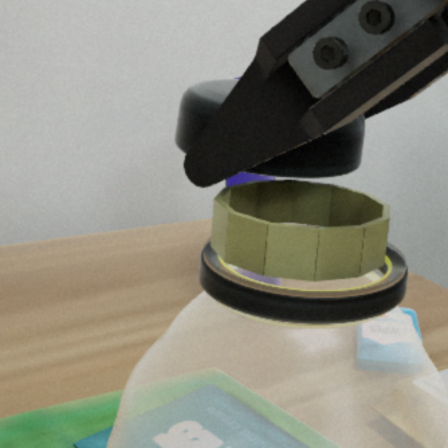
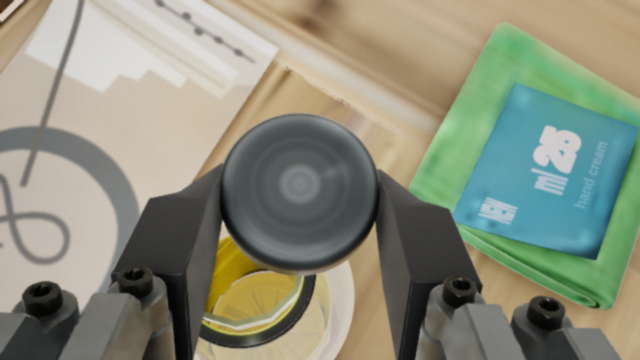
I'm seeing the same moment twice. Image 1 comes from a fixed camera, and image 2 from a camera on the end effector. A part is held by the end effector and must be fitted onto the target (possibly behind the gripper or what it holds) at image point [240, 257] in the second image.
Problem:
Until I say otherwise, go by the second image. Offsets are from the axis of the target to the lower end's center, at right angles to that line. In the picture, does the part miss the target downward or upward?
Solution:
It misses upward in the picture.

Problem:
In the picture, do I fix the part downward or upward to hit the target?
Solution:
Fix it downward in the picture.

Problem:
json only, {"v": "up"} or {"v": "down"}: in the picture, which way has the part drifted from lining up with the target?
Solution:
{"v": "up"}

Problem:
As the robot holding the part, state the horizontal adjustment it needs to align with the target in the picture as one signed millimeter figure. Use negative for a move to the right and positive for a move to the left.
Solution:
+15 mm

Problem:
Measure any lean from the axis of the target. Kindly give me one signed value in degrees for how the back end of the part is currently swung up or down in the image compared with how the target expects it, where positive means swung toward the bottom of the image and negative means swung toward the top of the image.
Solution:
+3°
